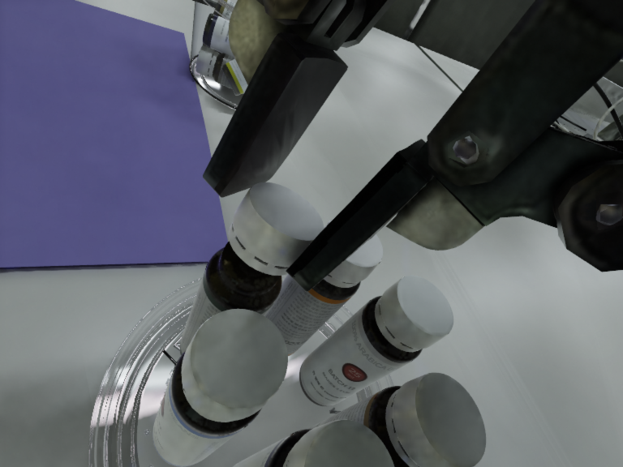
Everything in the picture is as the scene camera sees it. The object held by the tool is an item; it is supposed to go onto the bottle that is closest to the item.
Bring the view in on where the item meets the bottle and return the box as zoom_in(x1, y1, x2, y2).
zoom_in(170, 170, 330, 330)
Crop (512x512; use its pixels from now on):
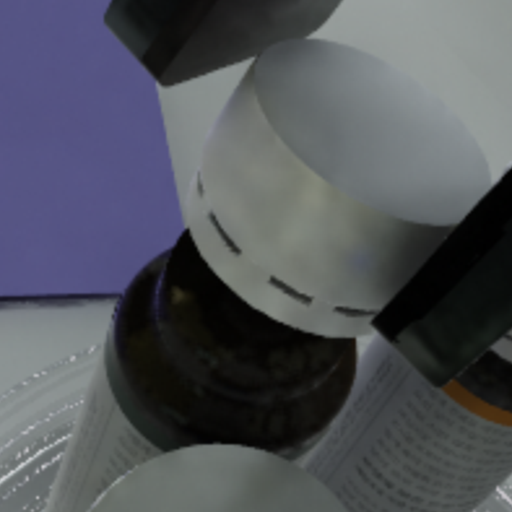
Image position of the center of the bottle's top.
(269, 283)
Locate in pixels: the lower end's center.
(302, 241)
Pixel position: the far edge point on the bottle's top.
(304, 217)
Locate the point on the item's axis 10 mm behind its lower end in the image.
(358, 156)
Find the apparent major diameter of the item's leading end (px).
249 px
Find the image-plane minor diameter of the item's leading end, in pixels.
150 px
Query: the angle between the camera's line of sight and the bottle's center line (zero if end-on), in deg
38°
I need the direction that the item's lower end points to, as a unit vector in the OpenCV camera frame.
[-0.51, 0.69, 0.51]
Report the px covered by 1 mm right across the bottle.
11.1
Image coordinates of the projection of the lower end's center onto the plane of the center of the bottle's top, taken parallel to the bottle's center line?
(270, 301)
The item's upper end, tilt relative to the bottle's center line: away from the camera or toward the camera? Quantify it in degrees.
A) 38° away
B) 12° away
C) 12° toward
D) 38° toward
B
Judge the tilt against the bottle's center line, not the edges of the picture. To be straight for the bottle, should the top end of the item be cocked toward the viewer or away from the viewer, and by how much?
Toward the viewer, 12°
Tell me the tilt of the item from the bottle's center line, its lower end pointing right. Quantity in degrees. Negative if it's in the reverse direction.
-4
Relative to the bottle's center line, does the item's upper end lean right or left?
Right
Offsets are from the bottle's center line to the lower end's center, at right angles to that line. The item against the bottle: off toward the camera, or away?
toward the camera
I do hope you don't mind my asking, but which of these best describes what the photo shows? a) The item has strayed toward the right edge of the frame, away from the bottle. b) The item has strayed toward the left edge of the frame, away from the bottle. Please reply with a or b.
a
